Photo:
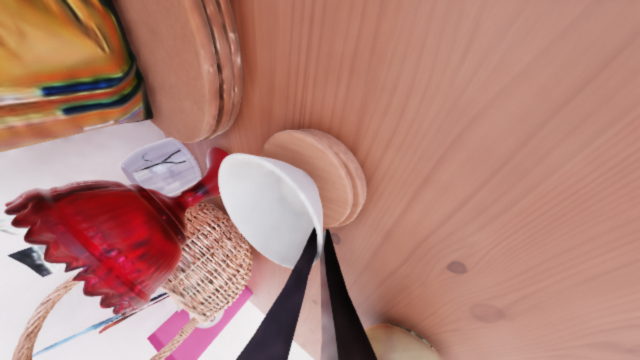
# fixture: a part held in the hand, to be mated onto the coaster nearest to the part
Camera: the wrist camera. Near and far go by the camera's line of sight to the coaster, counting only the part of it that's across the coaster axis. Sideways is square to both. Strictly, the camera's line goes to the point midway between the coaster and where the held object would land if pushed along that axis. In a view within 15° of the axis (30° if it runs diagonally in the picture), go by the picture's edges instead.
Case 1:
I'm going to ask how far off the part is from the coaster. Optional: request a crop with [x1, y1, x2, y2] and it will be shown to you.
[170, 70, 380, 280]
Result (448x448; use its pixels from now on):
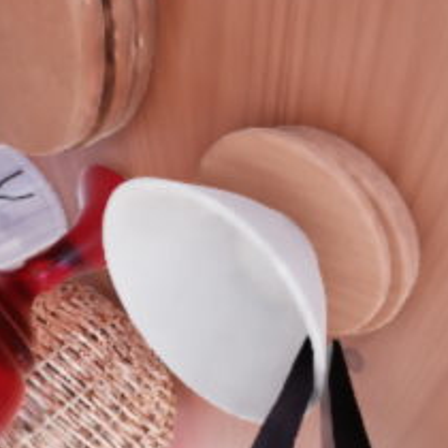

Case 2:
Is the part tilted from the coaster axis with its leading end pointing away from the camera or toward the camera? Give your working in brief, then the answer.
If it were straight, the part would be seen about 53° from end-on
It's seen about 49° from end-on
Its tail end leans 53 - 49 = 4° toward the camera, so its leading end points away from the camera
Final answer: Away

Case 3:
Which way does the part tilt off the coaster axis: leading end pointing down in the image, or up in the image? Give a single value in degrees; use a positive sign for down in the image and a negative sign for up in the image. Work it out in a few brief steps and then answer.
Leading end at [272, 255]
30 mm back along its center line: [217, 300]
If it were straight, that would be at [217, 304]
The difference has a component of 2.9 px up in the image
At about 3.09 px/mm, that's 2.9 / 3.09 = 0.9 mm
Its tail end leans asin(0.9 / 30) = 2° that way, so its leading end points down in the image
Final answer: 2

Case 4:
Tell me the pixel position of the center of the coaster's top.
[277, 246]

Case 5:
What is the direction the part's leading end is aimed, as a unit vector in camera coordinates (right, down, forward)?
[0.51, -0.44, 0.74]

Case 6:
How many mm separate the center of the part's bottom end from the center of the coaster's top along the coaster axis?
3.3 mm

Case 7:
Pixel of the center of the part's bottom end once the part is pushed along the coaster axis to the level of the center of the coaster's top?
[278, 250]
